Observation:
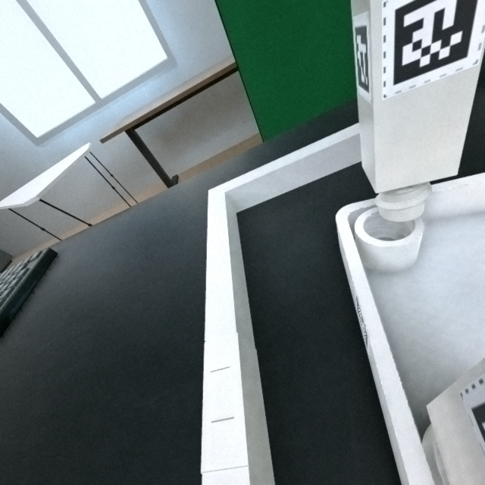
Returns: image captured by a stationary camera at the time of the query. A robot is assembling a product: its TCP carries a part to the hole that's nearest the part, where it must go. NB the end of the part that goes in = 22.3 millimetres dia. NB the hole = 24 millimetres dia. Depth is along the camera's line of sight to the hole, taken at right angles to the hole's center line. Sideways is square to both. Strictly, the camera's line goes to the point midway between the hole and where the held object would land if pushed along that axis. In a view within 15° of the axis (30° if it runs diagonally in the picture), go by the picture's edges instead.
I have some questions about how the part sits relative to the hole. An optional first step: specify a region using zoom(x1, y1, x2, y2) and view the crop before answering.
zoom(205, 20, 485, 300)
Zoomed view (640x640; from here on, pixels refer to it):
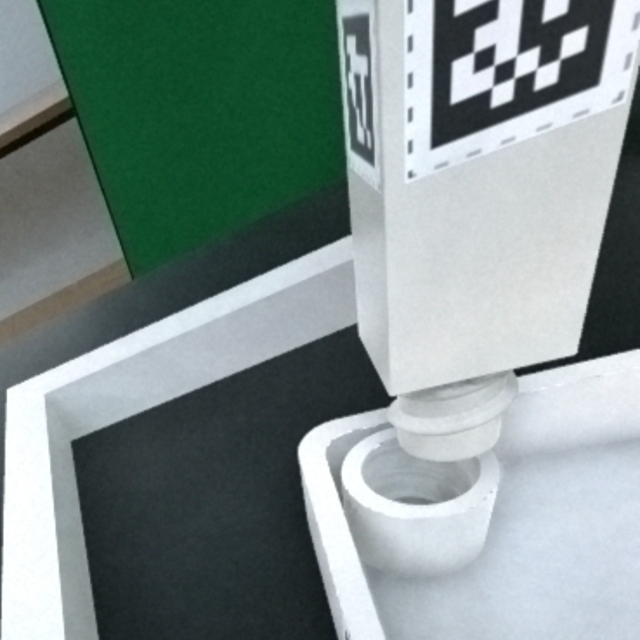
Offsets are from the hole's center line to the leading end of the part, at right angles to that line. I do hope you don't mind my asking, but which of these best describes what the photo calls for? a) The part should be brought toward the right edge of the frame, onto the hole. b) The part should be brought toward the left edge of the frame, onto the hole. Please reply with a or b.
b
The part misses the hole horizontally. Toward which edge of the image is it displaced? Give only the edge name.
right
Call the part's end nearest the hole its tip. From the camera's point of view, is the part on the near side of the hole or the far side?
The far side.
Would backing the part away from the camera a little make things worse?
Yes
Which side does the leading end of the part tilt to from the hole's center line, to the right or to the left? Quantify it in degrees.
Right, 3°
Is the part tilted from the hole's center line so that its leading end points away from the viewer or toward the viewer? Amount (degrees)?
Toward, 5°
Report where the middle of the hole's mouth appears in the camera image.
(417, 467)
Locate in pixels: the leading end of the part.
(446, 438)
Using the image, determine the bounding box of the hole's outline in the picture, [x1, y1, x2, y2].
[361, 434, 479, 505]
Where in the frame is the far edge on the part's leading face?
(448, 413)
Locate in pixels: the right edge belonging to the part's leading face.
(499, 436)
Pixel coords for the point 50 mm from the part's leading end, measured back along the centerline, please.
(457, 227)
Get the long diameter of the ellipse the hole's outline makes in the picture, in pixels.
118 px
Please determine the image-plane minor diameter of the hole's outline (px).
70 px
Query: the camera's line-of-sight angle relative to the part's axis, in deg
52°
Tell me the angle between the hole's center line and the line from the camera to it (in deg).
44°
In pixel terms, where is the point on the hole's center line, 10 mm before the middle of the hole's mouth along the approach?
(420, 438)
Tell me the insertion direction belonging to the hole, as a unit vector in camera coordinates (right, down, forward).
[0.39, 0.64, 0.66]
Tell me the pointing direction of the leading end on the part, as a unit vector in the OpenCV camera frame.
[0.39, 0.71, 0.58]
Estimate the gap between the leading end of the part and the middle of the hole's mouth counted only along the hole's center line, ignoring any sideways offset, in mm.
2.1 mm
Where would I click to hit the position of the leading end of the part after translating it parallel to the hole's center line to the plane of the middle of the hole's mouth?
(445, 444)
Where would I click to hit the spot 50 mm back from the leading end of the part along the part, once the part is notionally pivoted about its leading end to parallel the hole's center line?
(472, 234)
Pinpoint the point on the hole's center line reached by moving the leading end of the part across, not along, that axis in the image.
(418, 461)
